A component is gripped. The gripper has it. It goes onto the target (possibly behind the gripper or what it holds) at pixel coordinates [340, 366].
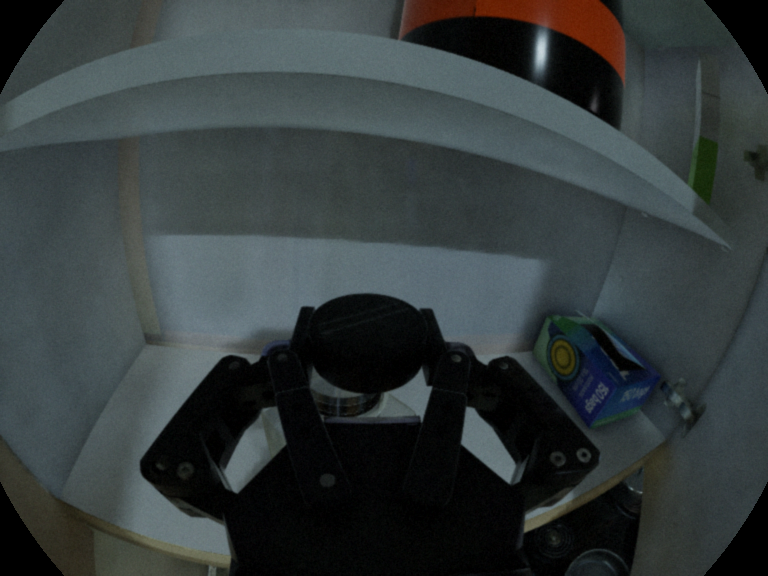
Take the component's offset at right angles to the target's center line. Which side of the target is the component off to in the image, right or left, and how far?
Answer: Right, 13 mm
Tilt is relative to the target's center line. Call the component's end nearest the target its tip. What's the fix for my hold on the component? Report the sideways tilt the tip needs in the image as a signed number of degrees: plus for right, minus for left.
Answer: -4.8°
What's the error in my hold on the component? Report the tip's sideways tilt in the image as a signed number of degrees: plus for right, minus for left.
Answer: 4.8°
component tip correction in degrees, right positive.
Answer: -4.8
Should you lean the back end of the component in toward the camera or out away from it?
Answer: away
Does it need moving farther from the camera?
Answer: Yes.
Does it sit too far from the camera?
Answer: No.
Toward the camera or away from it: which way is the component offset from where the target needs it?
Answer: Toward
